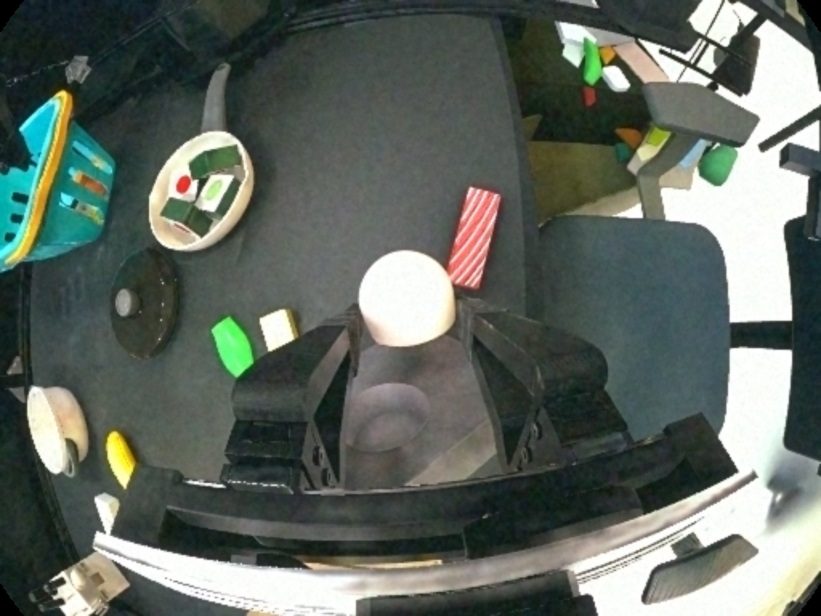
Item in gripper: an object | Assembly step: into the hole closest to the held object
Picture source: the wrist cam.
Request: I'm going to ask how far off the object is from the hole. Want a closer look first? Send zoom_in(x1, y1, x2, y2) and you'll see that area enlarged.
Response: zoom_in(180, 190, 520, 530)
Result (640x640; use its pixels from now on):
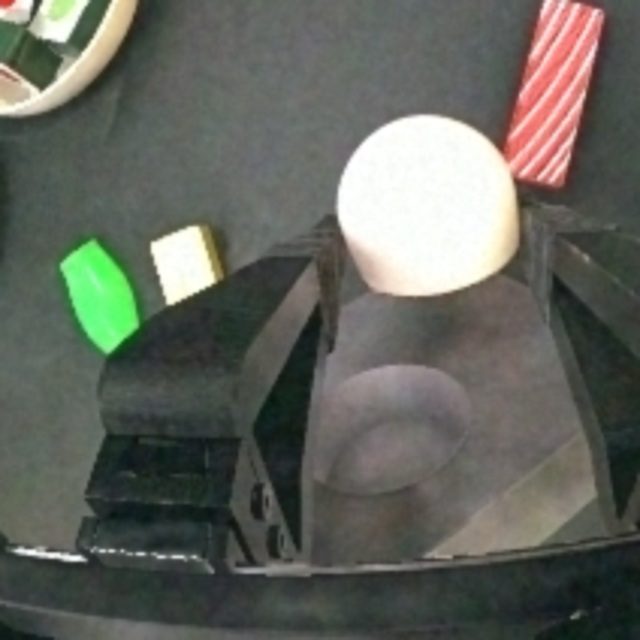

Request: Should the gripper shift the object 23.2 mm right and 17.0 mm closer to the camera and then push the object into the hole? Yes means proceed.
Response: No. That move goes the wrong way. Move the object 23.2 mm left and 17.0 mm closer to the camera. Then guide it straight in.
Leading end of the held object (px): (439, 254)
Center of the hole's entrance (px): (382, 423)
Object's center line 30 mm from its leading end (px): (409, 129)
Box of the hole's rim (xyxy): [297, 364, 471, 493]
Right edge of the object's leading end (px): (516, 232)
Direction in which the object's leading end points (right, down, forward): [0.21, 0.88, 0.43]

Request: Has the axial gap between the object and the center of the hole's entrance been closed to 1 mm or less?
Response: No
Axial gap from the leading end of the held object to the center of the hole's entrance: 28.5 mm
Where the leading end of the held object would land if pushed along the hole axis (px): (463, 351)
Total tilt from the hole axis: 1°
